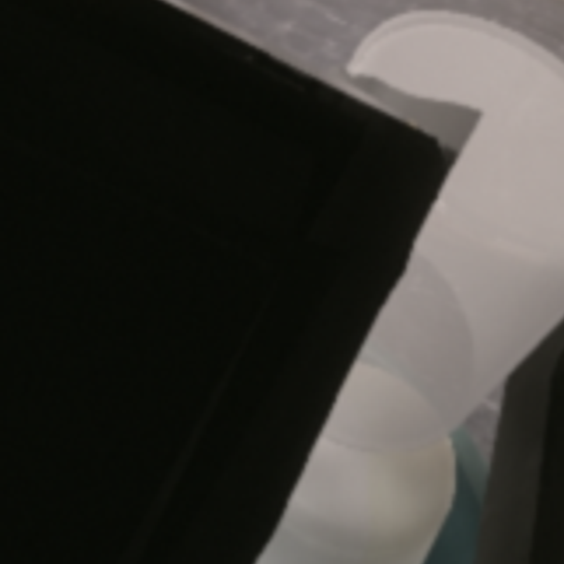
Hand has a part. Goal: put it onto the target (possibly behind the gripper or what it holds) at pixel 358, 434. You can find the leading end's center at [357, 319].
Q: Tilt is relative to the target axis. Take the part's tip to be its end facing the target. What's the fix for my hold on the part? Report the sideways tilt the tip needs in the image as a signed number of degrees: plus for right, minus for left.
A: 12°

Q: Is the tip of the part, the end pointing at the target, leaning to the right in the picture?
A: No

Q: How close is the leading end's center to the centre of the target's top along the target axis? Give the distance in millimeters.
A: 17.7 mm

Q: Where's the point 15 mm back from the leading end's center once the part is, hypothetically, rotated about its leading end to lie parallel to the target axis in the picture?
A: [402, 197]

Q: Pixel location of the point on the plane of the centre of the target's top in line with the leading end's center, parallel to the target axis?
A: [313, 439]

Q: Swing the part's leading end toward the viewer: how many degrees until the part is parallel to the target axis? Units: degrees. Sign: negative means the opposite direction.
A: 4

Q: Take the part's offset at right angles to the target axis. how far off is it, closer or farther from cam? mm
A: closer, 2.7 mm

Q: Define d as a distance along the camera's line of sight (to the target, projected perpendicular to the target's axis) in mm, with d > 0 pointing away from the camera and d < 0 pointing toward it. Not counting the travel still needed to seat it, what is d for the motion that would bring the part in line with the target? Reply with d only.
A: 2.7

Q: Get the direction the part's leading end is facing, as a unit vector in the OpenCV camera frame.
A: [-0.41, 0.69, 0.59]

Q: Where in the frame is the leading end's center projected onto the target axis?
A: [405, 316]

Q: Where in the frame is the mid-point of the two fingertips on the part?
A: [419, 203]

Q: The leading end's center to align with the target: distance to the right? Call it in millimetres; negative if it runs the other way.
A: 4.0
